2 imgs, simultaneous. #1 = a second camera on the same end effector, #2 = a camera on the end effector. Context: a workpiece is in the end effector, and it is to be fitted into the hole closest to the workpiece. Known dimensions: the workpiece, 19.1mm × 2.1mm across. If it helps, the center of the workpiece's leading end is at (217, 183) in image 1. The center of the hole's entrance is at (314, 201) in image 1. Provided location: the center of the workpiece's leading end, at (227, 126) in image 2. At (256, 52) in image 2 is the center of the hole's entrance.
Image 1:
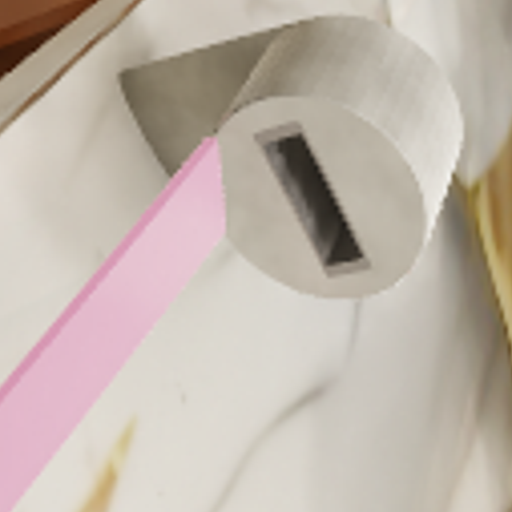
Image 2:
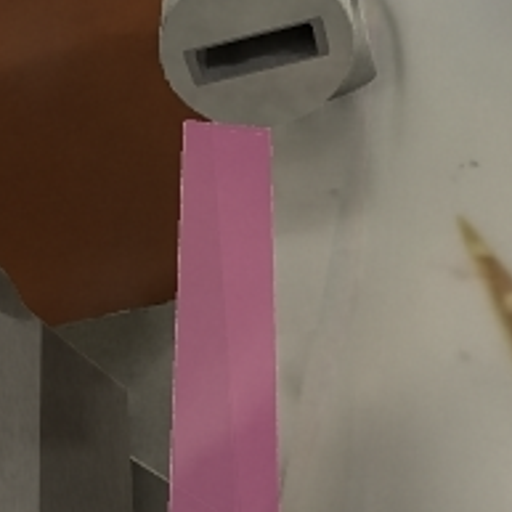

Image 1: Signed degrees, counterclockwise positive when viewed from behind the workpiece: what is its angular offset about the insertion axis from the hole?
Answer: -26
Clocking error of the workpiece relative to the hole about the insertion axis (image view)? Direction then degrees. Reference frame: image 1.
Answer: CW 26 deg
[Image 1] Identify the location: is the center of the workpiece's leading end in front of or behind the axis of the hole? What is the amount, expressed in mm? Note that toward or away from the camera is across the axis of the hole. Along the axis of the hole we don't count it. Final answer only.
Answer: 4.1 mm behind
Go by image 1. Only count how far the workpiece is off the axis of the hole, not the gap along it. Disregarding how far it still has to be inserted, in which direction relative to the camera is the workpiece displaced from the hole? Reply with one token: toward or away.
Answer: away
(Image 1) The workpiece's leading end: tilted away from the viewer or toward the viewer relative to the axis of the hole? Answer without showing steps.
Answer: Toward
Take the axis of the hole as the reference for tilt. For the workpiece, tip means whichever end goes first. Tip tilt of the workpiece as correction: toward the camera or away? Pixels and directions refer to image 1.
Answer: As correction, the tip should be tilted 4° away from the camera.
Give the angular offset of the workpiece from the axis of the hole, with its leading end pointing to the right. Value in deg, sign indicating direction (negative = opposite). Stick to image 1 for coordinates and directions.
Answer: 4
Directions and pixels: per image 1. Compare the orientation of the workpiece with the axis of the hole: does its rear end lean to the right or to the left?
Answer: Left
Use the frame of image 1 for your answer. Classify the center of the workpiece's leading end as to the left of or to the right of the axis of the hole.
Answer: Left
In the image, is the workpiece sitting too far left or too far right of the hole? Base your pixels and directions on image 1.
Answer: Left
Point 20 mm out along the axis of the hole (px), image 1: (284, 260)
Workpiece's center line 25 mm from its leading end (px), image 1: (158, 258)
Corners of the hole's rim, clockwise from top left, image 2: (193, 51), (311, 21), (319, 54), (204, 82)
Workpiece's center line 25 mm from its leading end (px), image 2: (226, 215)
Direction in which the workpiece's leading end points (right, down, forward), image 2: [0.03, -0.86, 0.50]
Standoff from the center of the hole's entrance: 5.2 mm
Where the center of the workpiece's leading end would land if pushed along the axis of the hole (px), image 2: (227, 110)
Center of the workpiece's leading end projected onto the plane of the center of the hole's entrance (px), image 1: (226, 169)
